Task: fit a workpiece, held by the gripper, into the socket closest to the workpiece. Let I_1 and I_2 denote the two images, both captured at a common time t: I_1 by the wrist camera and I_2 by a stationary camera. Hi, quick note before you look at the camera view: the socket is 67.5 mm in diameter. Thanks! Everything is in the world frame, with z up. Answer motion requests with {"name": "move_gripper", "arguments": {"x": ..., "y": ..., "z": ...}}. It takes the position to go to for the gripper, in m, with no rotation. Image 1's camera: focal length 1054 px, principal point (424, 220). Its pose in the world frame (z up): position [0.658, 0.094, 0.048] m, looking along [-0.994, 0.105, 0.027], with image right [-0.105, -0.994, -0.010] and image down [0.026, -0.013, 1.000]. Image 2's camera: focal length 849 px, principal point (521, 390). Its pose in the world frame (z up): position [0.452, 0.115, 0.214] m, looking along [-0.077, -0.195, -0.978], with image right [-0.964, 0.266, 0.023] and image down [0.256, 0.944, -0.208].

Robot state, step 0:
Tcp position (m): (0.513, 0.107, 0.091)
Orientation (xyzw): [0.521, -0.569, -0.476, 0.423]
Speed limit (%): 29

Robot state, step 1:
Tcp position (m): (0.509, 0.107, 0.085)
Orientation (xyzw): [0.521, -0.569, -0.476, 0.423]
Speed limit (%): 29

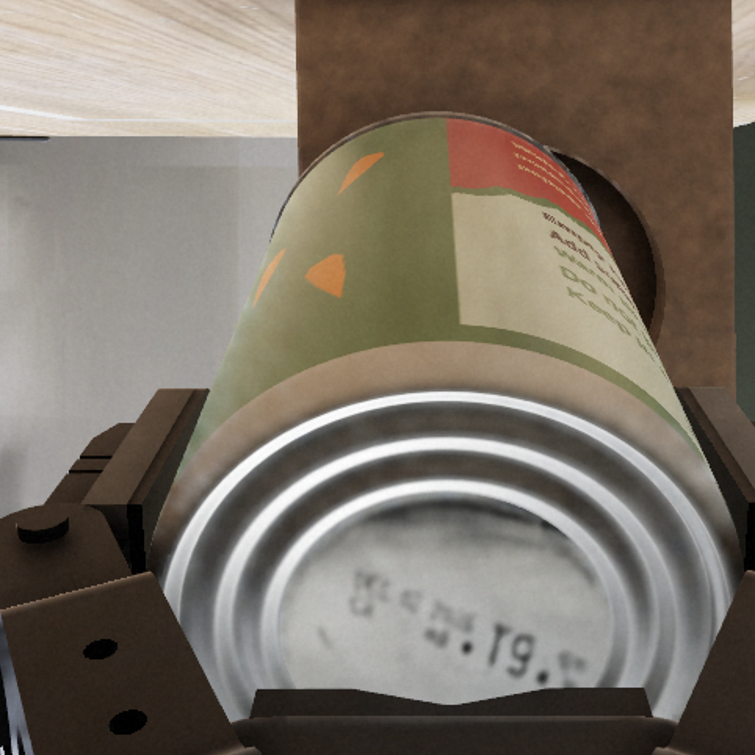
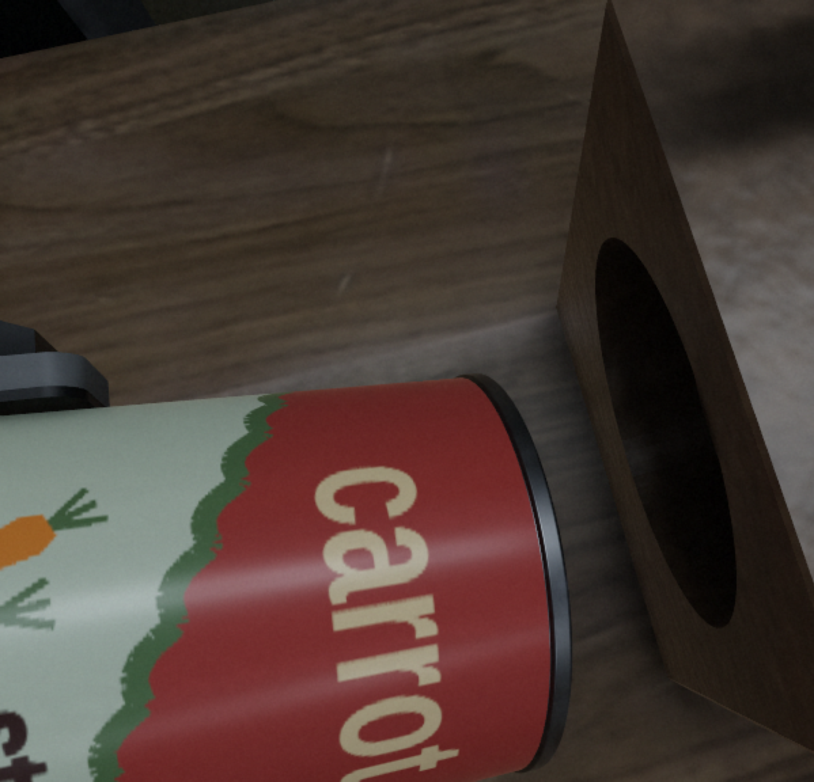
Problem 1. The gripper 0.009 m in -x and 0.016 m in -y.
{"name": "move_gripper", "arguments": {"x": 0.500, "y": 0.091, "z": 0.085}}
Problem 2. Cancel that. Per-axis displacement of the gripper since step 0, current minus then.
(-0.004, 0.000, -0.006)
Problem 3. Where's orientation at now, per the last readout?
[0.521, -0.569, -0.476, 0.423]
